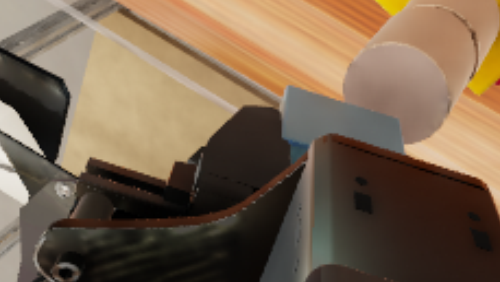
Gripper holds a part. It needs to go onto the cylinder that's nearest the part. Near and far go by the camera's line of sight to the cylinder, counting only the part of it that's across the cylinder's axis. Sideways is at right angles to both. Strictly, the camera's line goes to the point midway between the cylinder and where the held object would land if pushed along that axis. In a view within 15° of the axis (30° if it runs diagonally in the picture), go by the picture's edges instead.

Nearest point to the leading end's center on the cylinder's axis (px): [367, 132]
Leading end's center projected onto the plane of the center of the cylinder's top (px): [352, 115]
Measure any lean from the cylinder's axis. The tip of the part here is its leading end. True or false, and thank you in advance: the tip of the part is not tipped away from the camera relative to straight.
False
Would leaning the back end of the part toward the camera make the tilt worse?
Yes
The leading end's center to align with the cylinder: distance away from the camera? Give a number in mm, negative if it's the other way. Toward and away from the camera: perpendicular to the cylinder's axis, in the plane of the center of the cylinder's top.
-12.4
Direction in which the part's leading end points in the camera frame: [0.10, -0.53, 0.84]
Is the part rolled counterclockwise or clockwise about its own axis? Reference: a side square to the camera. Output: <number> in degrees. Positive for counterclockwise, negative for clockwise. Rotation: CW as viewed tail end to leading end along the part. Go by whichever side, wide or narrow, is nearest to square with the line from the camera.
-19
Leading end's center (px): [323, 152]
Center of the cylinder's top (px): [394, 96]
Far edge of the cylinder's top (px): [364, 134]
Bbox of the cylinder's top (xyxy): [341, 42, 450, 146]
